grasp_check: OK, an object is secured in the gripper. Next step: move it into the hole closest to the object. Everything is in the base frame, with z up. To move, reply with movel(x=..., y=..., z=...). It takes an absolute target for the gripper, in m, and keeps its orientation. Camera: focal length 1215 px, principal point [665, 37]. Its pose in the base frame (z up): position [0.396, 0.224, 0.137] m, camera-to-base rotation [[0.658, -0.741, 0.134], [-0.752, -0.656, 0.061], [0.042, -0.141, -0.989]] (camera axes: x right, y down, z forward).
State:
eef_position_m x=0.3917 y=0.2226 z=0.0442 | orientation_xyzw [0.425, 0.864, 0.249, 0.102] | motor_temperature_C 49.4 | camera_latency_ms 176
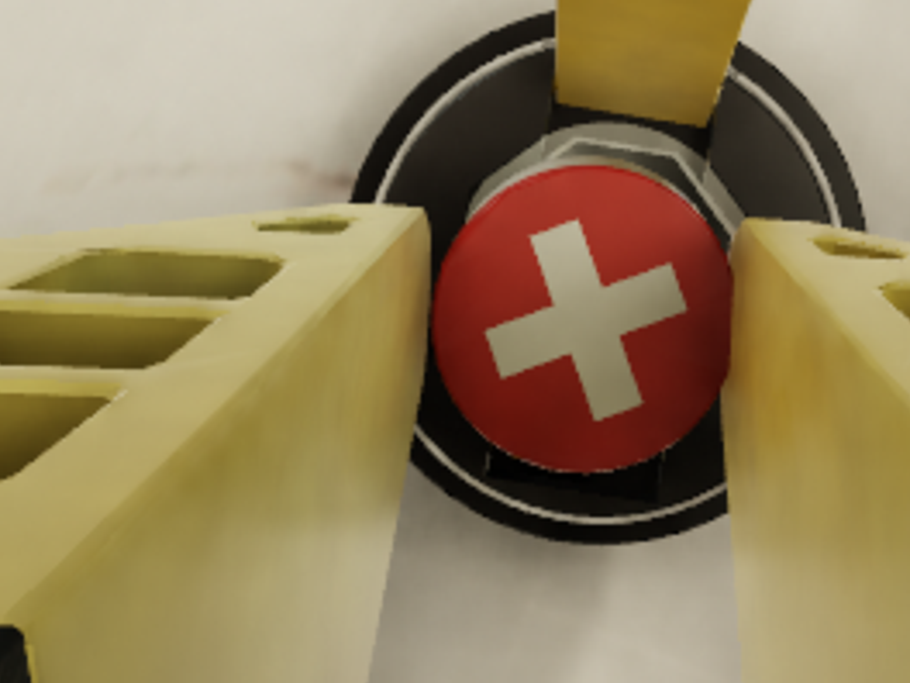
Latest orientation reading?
[0.425, 0.864, 0.249, 0.102]

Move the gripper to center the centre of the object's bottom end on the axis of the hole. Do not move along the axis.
movel(x=0.3920, y=0.2212, z=0.0442)

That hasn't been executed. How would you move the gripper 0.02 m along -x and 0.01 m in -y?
movel(x=0.3717, y=0.2126, z=0.0442)
